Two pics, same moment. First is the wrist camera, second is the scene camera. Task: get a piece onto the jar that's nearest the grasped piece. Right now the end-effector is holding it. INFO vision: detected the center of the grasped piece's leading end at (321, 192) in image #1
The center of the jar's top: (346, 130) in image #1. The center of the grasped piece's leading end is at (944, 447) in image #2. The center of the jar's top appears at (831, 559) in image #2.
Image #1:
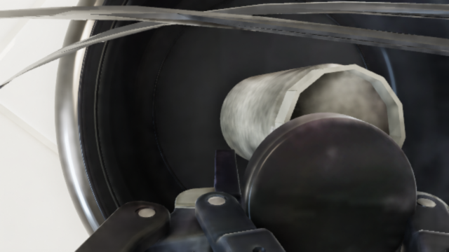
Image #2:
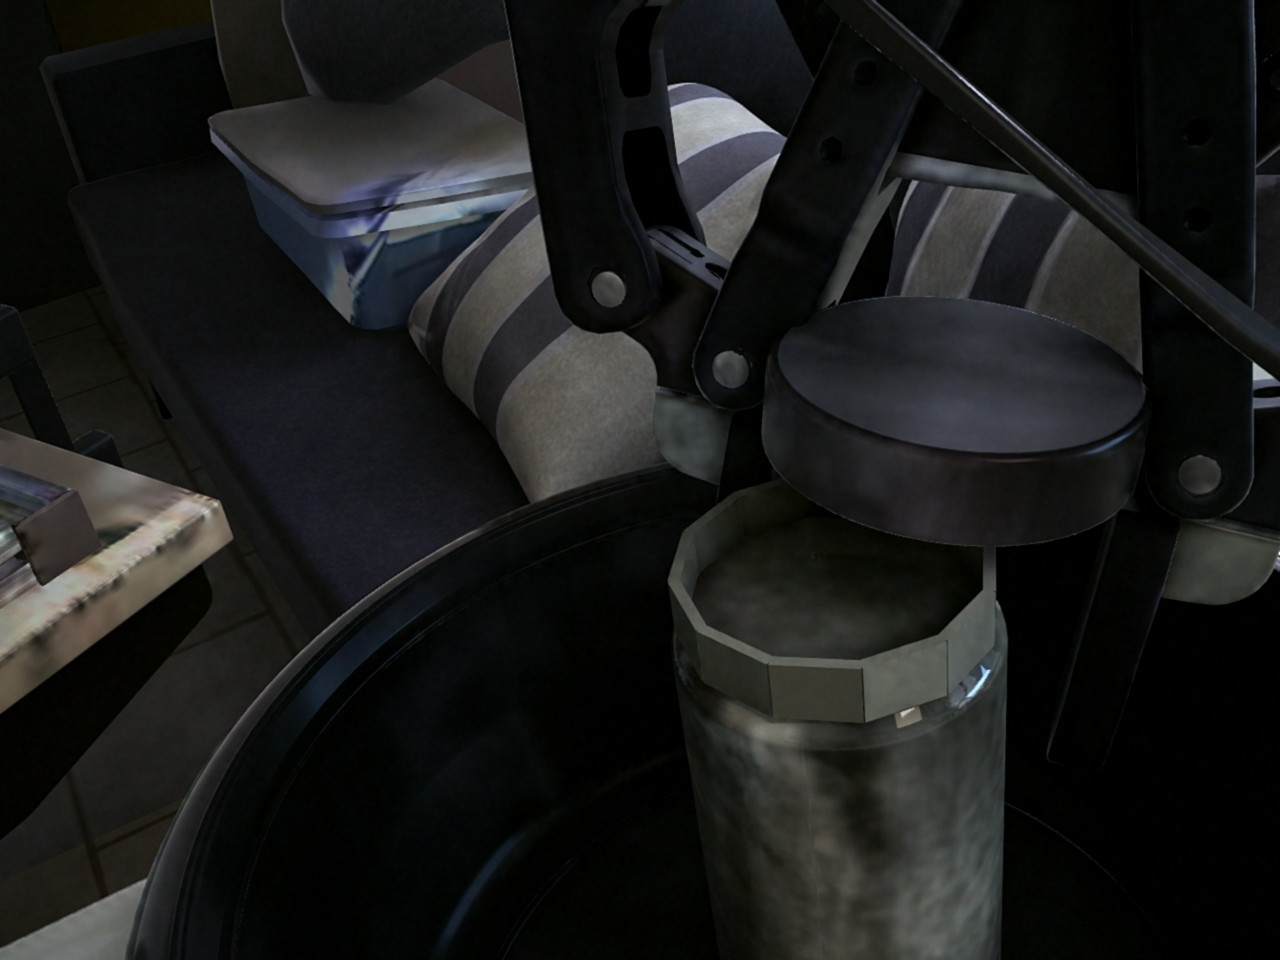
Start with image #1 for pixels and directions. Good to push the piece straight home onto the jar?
No. Swing the piece's back end 7.4° toward the top of the picture and 5.1° further from the camera, pivoting on its leading end. Move the piece 19 mm toward the top of the picture and 5 mm further from the camera. Then guide it straight on.
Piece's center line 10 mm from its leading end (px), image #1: (332, 203)
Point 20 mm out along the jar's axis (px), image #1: (383, 136)
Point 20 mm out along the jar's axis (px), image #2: (821, 414)
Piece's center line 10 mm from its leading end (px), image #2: (955, 373)
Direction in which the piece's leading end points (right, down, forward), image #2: [-0.02, 0.86, 0.51]
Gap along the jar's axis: 6 mm
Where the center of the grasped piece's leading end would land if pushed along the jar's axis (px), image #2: (944, 490)
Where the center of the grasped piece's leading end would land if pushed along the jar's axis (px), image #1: (312, 187)
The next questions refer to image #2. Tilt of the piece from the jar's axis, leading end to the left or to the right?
Left
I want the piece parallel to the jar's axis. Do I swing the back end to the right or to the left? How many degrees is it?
Left, 8.1°
